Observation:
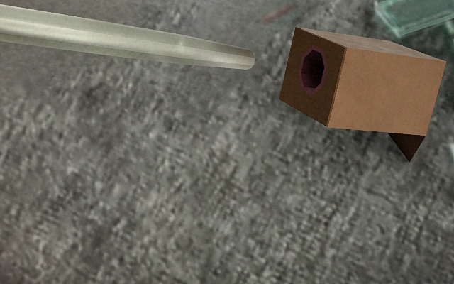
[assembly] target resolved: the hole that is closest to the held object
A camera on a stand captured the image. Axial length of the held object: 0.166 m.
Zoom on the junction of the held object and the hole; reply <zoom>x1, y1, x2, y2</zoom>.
<zoom>120, 0, 360, 240</zoom>
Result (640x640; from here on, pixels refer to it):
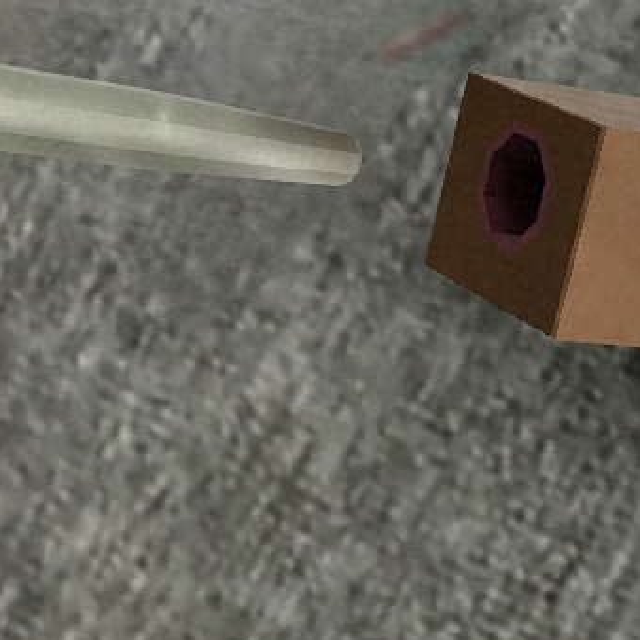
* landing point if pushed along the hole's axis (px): (524, 181)

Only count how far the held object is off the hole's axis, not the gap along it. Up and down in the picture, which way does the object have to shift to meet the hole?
Down
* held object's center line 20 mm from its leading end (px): (218, 139)
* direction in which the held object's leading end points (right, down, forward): [0.88, 0.08, 0.47]
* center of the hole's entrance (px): (513, 187)

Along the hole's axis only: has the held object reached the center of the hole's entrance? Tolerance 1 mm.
no
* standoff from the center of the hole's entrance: 28 mm

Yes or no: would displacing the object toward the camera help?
No

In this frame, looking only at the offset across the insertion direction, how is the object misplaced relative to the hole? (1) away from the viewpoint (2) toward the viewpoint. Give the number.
2
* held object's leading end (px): (350, 159)
